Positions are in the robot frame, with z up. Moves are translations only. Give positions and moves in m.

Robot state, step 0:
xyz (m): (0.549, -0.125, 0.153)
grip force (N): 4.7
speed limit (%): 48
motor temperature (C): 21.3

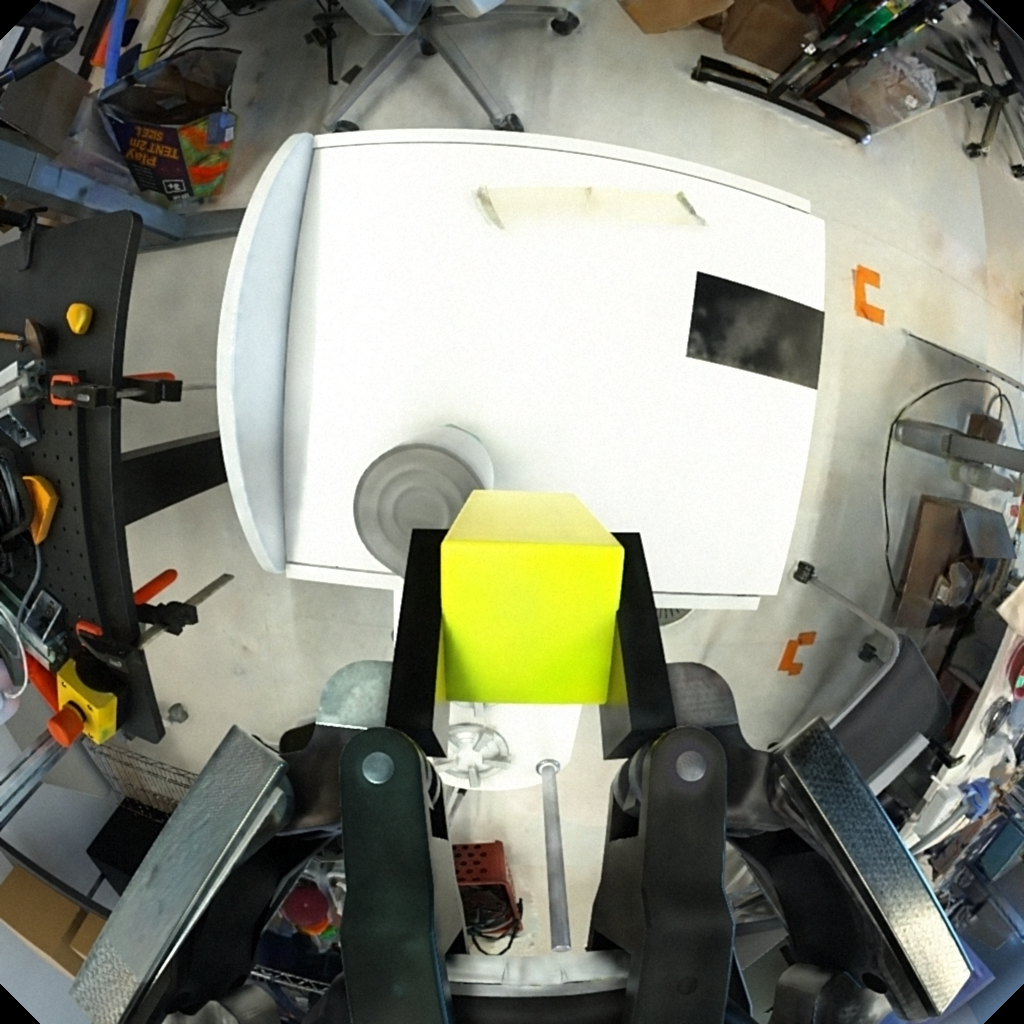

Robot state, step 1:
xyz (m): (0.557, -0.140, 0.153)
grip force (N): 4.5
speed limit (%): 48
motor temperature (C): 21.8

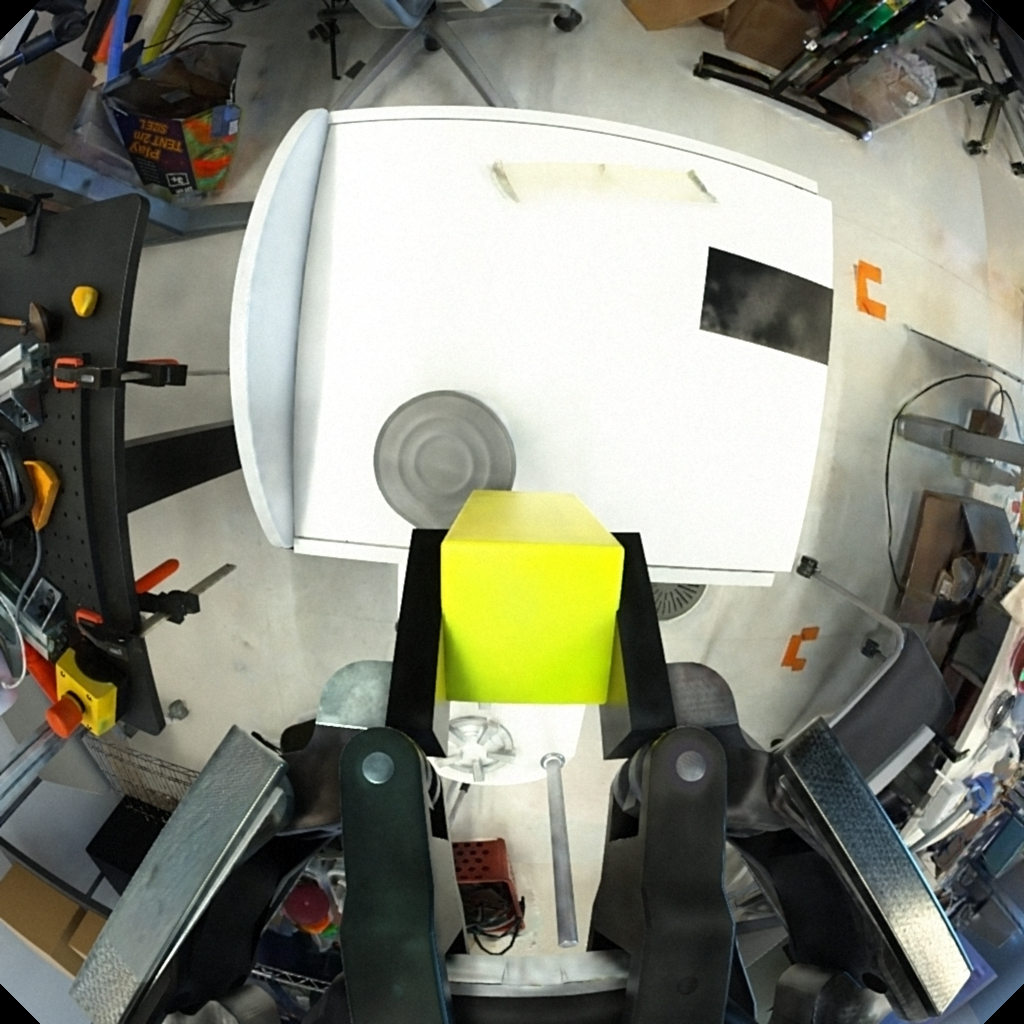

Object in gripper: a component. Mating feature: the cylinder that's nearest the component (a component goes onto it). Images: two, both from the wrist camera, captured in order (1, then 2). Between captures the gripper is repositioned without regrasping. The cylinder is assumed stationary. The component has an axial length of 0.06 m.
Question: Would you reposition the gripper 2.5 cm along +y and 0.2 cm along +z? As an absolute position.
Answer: (0.557, -0.115, 0.155)

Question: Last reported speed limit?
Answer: 48%

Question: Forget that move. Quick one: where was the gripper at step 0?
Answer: (0.549, -0.125, 0.153)
